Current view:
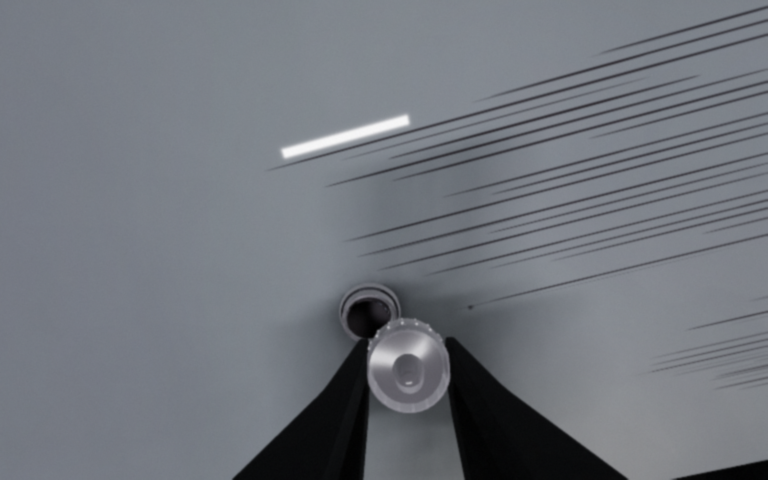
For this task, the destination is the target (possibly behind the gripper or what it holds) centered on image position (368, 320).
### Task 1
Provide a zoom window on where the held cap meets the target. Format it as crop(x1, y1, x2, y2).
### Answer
crop(280, 270, 490, 480)
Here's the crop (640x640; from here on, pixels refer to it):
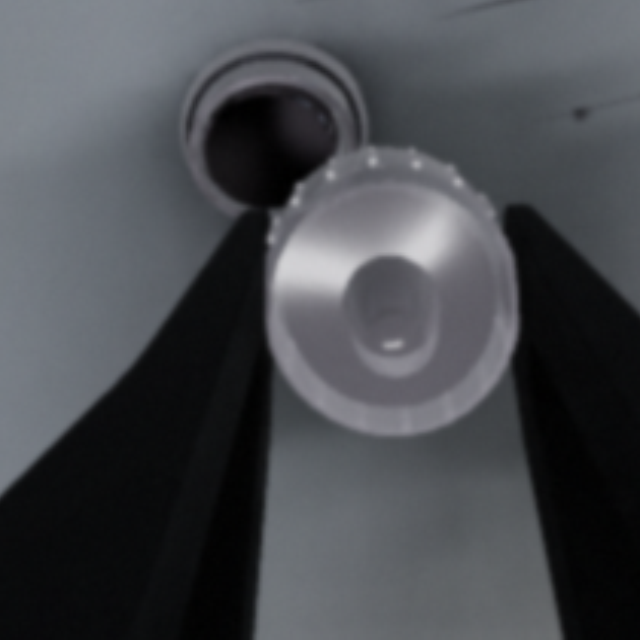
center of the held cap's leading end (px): (386, 267)
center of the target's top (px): (268, 153)
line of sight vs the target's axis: 32°
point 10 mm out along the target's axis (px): (265, 193)
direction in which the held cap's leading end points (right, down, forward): [0.04, 0.10, 0.99]
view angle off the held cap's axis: 18°
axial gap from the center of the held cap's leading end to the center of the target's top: 21.1 mm
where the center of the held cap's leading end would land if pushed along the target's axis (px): (372, 173)
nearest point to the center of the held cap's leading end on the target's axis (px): (262, 245)
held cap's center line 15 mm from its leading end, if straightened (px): (399, 360)

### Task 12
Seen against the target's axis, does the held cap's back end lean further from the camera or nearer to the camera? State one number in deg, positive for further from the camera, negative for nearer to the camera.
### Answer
-21

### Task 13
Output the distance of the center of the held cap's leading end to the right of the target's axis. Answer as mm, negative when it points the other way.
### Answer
15.5

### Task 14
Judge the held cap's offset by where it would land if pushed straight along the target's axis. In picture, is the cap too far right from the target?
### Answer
Yes

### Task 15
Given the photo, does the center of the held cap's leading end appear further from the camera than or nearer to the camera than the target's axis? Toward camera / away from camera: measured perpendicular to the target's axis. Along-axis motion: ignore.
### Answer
further

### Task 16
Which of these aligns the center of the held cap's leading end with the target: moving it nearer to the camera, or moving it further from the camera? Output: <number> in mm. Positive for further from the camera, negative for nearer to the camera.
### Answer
-4.2

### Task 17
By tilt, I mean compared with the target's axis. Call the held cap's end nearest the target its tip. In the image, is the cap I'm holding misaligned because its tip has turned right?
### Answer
Yes

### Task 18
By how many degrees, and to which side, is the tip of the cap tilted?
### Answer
3° to the right
